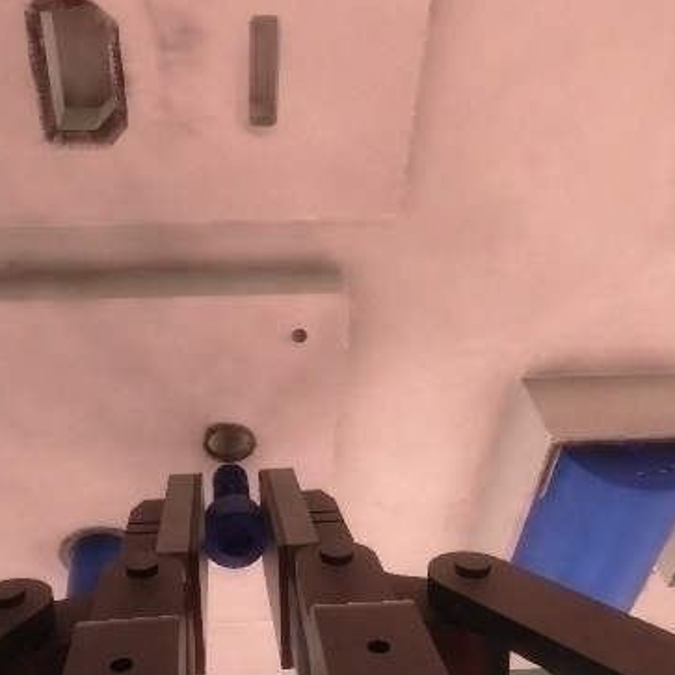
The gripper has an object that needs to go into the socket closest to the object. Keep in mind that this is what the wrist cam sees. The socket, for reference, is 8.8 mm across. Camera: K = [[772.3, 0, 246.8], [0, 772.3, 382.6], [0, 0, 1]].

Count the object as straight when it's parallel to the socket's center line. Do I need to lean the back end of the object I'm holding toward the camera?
No.
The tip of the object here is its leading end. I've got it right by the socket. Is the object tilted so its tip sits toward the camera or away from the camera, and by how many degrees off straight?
Tip away from the camera, 21.5°
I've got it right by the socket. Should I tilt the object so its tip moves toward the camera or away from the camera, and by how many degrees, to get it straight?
Tip toward the camera, 21.5°
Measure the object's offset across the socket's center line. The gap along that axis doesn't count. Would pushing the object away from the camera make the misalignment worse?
Yes
